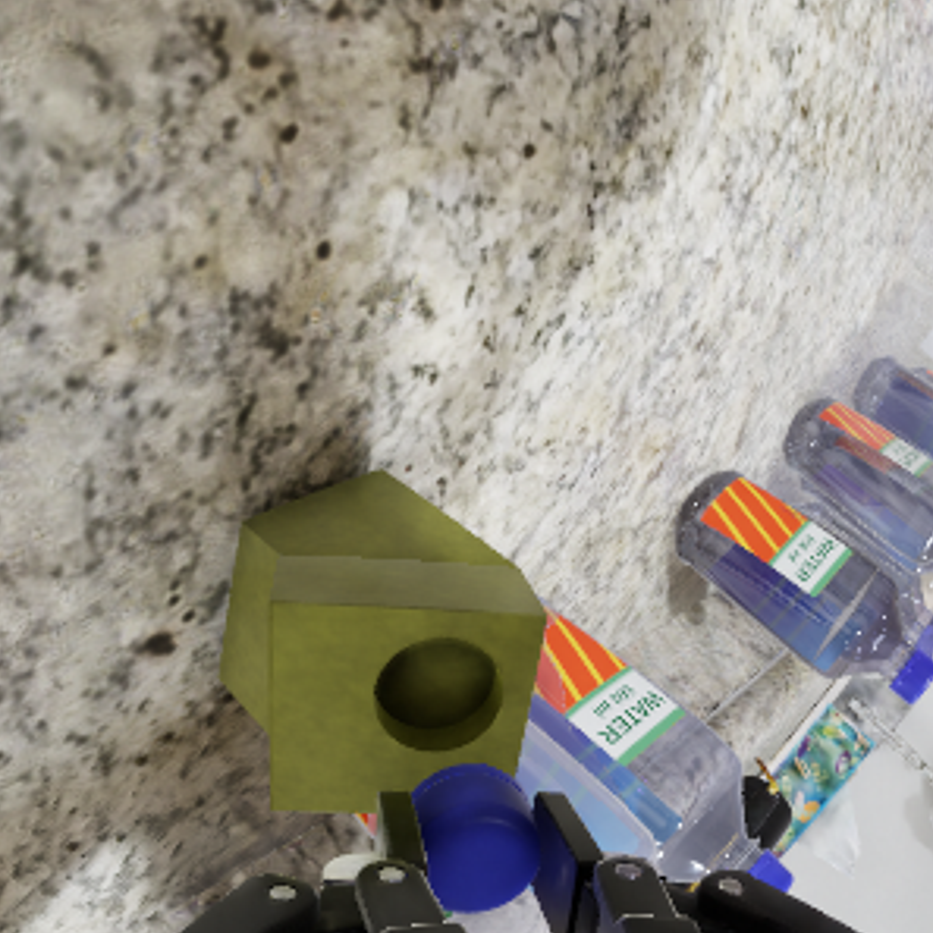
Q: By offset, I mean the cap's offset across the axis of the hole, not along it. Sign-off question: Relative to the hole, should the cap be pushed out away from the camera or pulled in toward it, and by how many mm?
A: In toward the camera, 18.3 mm

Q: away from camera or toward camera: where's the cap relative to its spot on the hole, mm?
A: away from camera, 18.3 mm

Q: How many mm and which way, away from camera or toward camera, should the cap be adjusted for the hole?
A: 18.3 mm toward the camera.
